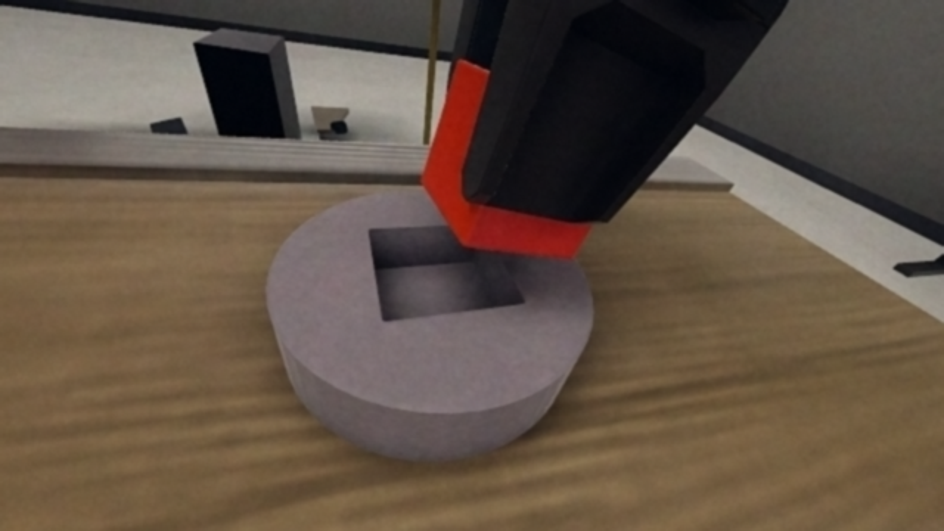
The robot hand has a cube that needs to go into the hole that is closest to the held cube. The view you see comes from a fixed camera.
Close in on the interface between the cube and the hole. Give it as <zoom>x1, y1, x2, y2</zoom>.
<zoom>350, 60, 730, 440</zoom>
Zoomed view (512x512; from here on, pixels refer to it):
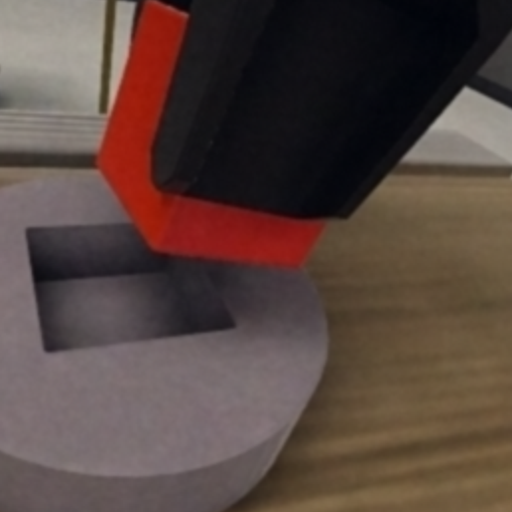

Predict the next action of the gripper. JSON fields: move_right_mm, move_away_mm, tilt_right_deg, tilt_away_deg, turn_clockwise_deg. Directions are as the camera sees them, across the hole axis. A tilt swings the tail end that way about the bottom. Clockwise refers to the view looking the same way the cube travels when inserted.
{"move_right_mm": -10.2, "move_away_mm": -7.1, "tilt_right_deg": -11, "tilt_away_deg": -10, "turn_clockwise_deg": 4}
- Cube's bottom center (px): (193, 215)
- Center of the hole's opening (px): (123, 274)
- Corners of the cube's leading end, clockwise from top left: (93, 164), (219, 191), (300, 270), (151, 253)
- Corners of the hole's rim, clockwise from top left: (24, 227), (177, 220), (238, 328), (44, 353)
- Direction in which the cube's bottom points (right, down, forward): [-0.35, 0.81, 0.47]
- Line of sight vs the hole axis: 51 deg
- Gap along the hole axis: 9.9 mm
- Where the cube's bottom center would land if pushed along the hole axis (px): (183, 260)
